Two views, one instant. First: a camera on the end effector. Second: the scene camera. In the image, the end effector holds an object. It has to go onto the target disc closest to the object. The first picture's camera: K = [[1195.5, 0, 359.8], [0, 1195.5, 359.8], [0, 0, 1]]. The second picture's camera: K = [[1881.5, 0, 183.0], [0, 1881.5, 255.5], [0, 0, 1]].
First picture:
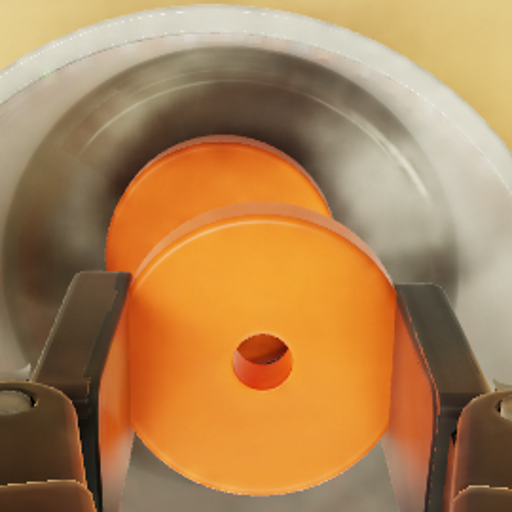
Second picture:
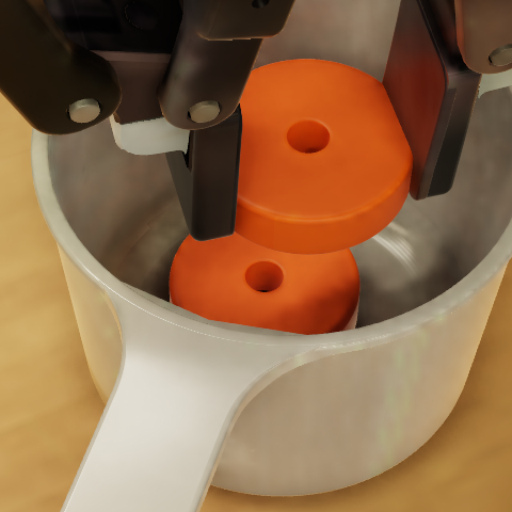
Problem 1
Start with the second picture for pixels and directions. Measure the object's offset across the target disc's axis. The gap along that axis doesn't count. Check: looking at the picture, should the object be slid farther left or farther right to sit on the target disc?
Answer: Farther left

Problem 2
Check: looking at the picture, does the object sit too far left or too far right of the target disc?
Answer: Too far right
